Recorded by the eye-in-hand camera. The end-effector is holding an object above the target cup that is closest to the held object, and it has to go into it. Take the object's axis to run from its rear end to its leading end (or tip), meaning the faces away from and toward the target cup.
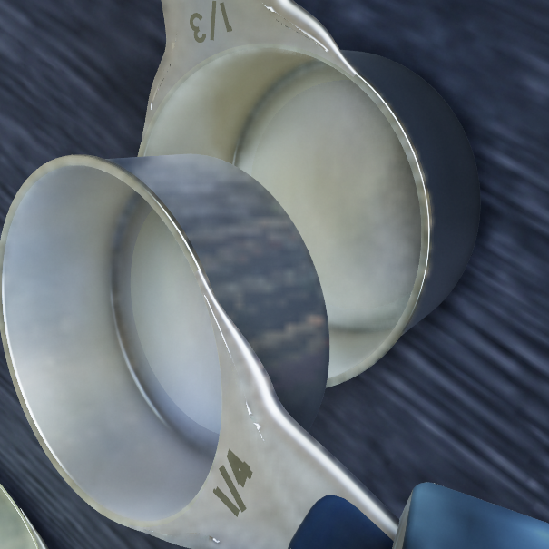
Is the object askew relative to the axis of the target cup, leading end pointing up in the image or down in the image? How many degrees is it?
3° down

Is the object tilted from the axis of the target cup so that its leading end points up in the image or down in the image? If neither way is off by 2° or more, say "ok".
Down
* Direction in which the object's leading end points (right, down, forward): [0.80, -0.23, 0.55]
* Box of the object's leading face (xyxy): [115, 154, 335, 465]
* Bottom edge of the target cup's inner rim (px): [318, 382]
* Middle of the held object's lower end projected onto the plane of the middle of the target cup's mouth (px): [287, 284]
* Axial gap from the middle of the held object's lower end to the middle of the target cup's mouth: 22.6 mm

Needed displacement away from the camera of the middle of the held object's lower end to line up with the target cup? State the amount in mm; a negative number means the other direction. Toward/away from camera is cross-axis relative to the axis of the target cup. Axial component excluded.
+0.6

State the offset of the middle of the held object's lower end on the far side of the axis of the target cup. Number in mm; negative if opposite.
-0.6
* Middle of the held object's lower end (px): [212, 313]
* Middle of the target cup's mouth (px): [264, 222]
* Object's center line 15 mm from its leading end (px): [144, 333]

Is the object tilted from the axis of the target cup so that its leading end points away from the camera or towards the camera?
Towards

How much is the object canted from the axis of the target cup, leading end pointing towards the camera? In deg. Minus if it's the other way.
+9
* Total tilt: 10°
